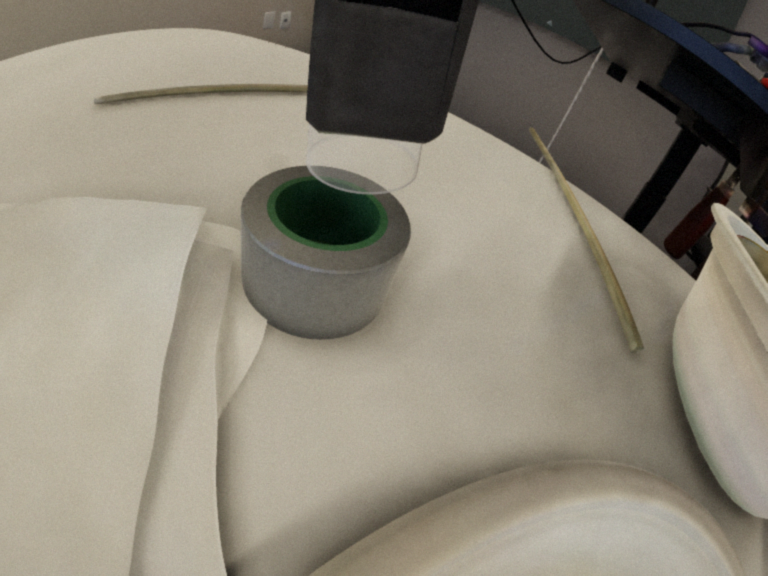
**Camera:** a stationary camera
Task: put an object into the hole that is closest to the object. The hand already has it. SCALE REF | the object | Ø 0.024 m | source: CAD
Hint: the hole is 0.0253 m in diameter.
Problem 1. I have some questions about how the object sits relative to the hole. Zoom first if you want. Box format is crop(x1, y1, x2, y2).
crop(230, 90, 450, 310)
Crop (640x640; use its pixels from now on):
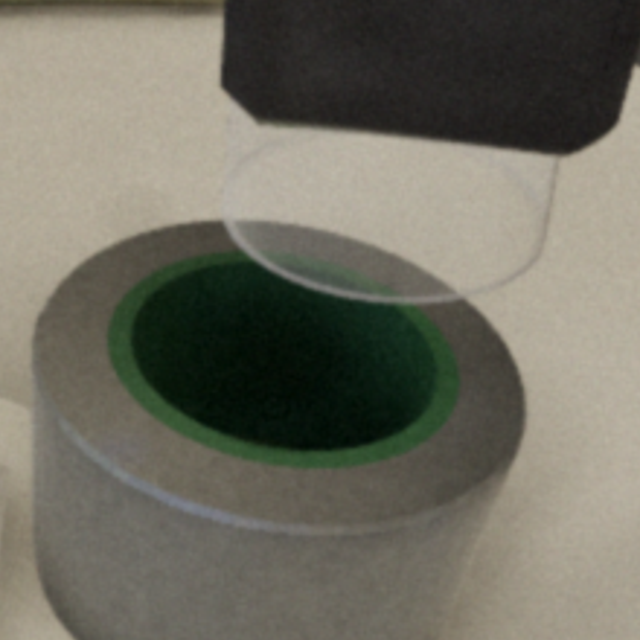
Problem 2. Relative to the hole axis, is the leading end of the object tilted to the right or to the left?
Right
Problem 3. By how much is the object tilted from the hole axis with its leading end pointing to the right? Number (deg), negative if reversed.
7
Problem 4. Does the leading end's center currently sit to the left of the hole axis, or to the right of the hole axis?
Right
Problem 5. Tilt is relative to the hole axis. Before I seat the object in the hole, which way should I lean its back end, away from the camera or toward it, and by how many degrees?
Away from the camera, by 4 degrees.
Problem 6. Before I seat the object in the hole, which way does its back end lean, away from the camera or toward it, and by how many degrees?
Toward the camera, by 4 degrees.
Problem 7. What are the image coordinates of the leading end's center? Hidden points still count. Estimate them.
(385, 206)
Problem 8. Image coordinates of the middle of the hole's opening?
(286, 345)
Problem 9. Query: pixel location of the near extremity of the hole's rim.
(260, 445)
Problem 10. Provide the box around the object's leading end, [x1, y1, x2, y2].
[221, 131, 544, 303]
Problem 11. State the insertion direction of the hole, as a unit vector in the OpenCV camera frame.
[-0.26, 0.66, 0.71]
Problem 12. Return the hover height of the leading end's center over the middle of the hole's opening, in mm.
14
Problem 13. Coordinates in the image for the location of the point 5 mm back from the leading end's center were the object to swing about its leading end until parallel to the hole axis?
(401, 147)
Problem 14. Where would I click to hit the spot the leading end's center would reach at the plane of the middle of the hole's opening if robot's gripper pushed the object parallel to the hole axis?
(344, 359)
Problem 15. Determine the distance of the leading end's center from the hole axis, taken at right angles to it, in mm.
5
